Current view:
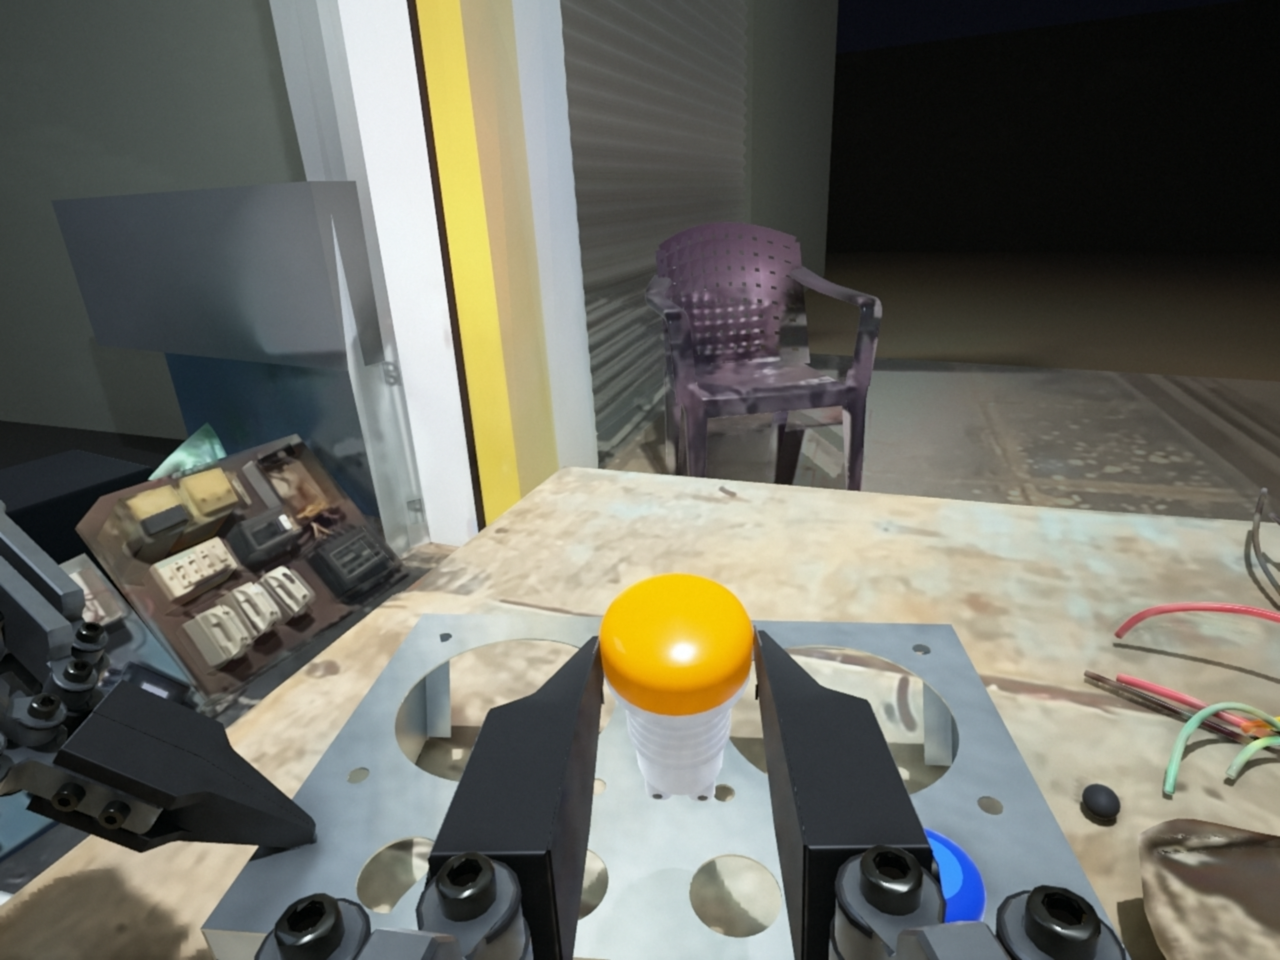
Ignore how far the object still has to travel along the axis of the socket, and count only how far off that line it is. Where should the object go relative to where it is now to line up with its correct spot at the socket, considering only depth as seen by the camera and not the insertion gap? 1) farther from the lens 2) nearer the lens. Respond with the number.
1

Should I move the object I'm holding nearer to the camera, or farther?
I should move it farther.

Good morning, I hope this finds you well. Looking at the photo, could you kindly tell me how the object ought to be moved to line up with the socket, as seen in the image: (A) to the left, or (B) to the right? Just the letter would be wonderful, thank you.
B

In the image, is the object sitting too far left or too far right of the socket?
Left

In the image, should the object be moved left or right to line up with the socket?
Right

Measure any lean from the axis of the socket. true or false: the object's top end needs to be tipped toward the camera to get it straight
false

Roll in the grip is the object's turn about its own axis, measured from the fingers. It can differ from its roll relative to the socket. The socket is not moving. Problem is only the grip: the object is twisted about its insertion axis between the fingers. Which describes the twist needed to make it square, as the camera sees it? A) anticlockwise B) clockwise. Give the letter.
A
